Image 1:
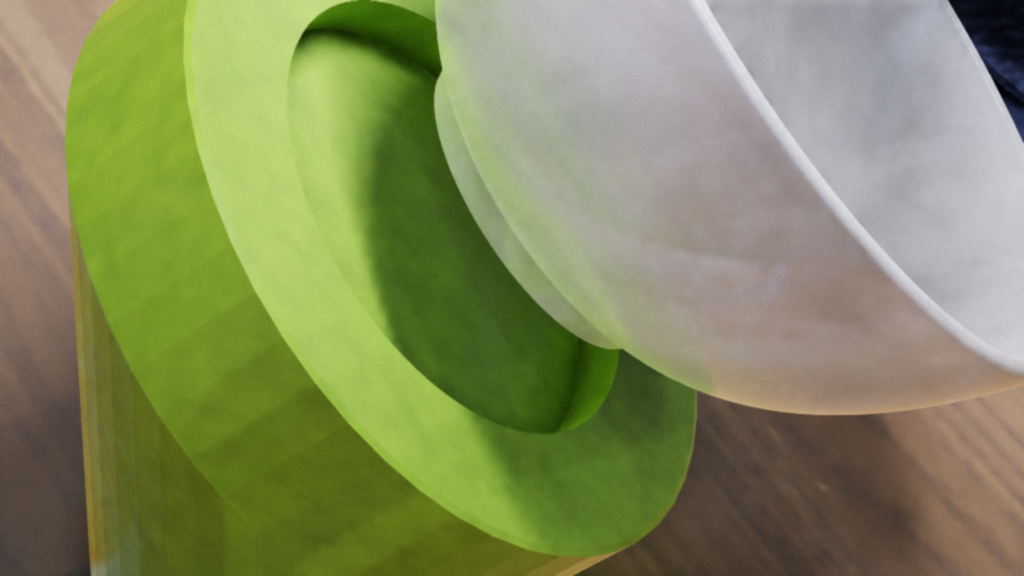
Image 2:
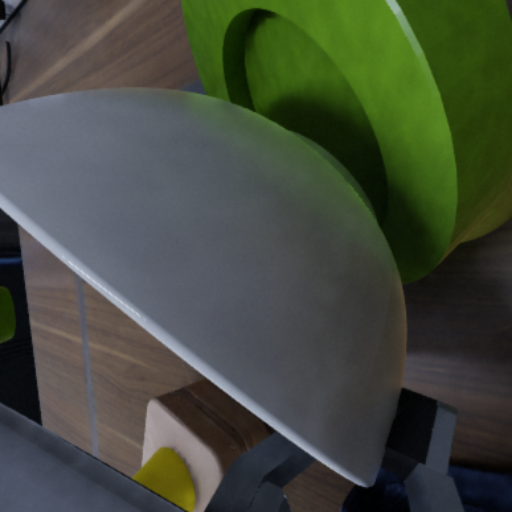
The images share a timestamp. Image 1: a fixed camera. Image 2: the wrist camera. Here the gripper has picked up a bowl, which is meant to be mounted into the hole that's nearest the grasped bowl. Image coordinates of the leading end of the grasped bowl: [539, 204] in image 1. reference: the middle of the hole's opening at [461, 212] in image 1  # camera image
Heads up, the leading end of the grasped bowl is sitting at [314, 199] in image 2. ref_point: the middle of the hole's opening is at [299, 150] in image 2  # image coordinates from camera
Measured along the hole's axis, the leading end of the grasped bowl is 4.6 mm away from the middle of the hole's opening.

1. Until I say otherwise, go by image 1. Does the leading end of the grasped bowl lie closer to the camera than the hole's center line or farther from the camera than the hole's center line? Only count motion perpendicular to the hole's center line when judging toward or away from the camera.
farther
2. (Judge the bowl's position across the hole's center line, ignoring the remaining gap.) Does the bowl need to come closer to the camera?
Yes.
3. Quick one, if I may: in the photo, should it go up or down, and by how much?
Up, 6.0 mm
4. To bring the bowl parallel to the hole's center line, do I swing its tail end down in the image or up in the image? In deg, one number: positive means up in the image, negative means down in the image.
-1
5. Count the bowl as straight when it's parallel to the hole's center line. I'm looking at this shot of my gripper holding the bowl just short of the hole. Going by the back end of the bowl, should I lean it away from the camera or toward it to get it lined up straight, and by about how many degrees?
Toward the camera, 8°
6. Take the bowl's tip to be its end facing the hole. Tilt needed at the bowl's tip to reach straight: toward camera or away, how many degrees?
Away, 8°
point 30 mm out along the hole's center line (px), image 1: [592, 130]
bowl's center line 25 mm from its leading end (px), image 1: [653, 131]
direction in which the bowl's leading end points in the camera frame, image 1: [-0.78, 0.50, 0.38]
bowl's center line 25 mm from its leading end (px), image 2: [271, 245]
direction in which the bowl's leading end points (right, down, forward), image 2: [0.61, -0.73, 0.30]
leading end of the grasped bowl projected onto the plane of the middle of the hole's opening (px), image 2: [323, 193]
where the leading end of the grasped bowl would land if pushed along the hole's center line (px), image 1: [520, 216]
